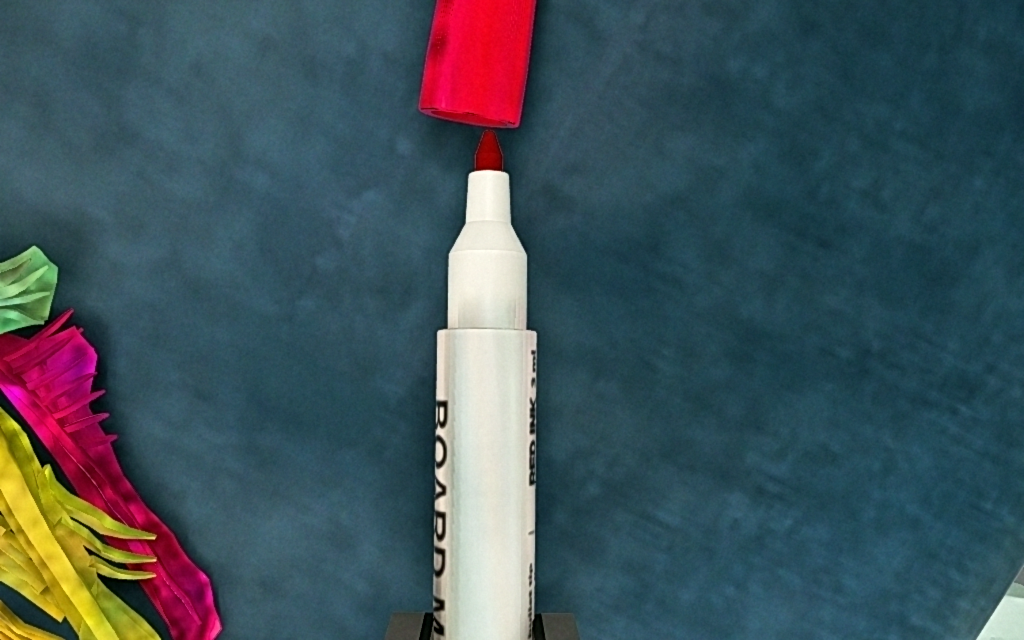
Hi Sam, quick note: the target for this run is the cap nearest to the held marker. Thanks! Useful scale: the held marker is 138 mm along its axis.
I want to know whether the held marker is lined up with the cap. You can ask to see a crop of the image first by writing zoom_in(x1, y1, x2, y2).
zoom_in(360, 80, 650, 370)
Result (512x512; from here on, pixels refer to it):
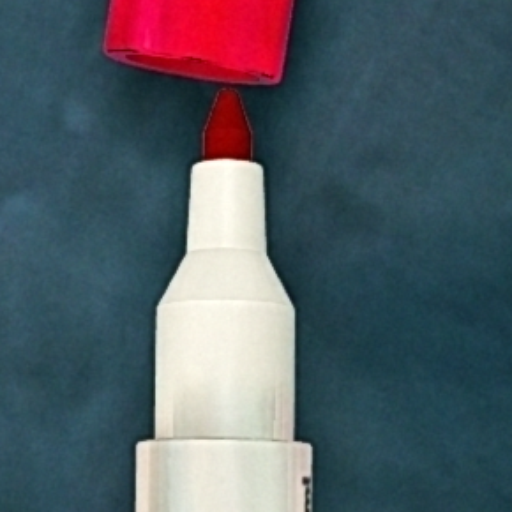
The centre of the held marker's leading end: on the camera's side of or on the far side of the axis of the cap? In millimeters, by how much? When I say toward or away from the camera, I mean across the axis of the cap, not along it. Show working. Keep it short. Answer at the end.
Leading end at [228, 90], cap at [192, 68]
Gap along the axis ≈ 2.1 mm
Pushed straight in, it lands at [231, 67]
Its miss has a component of 7.9 px towards the camera
Scale that way ≈ 1.11 px/mm
Offset = 7.9 / 1.11 = 7.1 mm
=> Camera's side, 7.1 mm
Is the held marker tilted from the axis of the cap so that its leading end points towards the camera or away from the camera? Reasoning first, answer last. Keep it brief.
If it were straight, the held marker would be seen about 85° from end-on
It's seen about 75° from end-on
Its tail end leans 85 - 75 = 10° towards the camera, so its leading end points away from the camera
=> Away
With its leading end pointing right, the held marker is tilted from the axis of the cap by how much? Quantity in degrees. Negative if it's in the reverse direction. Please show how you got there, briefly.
Leading end at [228, 90]
30 mm back along its center line: [224, 421]
If it were straight, that would be at [177, 416]
The difference has a component of 46.0 px right
At about 11.03 px/mm, that's 46.0 / 11.03 = 4.2 mm
Its tail end leans asin(4.2 / 30) = 8° that way, so its leading end points left
=> -8
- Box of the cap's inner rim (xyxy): [125, 54, 258, 81]
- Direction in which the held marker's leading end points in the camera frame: [0.01, -1.00, 0.07]
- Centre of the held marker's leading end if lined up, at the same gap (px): [188, 90]
